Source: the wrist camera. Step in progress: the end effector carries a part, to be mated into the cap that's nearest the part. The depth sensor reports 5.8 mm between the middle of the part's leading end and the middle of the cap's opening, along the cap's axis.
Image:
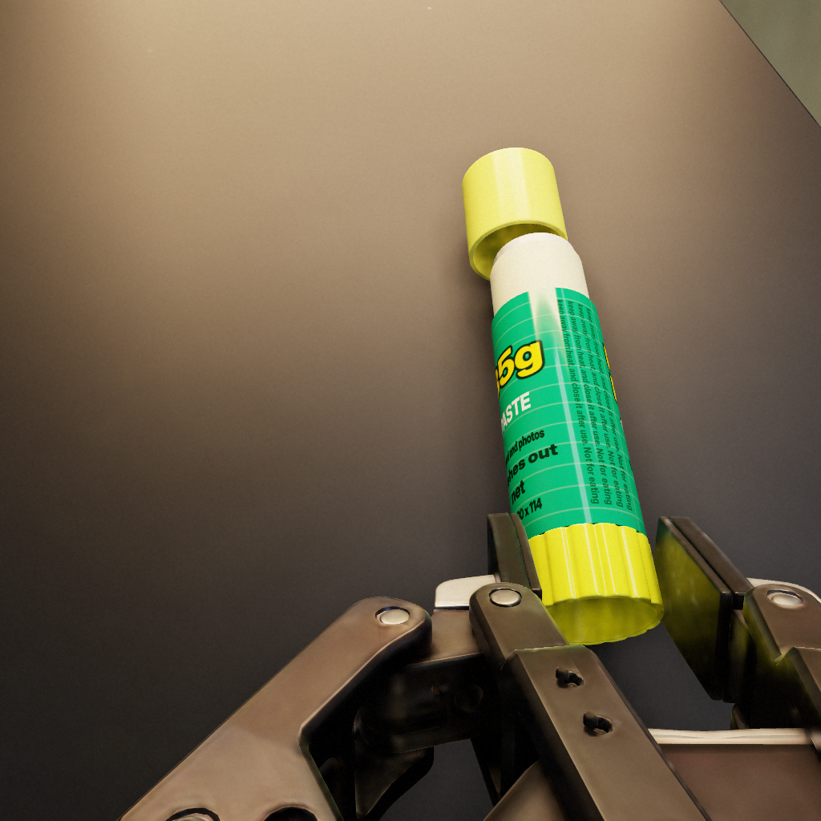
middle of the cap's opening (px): (518,254)
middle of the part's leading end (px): (533,263)
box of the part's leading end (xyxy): [492, 231, 575, 292]
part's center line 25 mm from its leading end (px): (544,326)
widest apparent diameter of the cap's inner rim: 93 px
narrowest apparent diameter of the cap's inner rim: 56 px
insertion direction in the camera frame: [-0.05, -0.89, 0.46]
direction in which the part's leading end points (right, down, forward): [-0.02, -0.81, 0.58]
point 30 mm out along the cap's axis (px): (531,337)
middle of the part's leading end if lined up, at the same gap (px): (520,269)

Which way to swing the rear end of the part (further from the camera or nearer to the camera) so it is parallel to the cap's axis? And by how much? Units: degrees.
9° further

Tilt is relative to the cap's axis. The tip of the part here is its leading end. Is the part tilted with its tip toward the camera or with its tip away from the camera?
It's tilted 9° with its tip away from the camera.

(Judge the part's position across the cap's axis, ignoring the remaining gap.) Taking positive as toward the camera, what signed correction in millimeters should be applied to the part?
-2 mm

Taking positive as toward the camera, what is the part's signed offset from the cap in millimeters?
+2 mm
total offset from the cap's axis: 4 mm
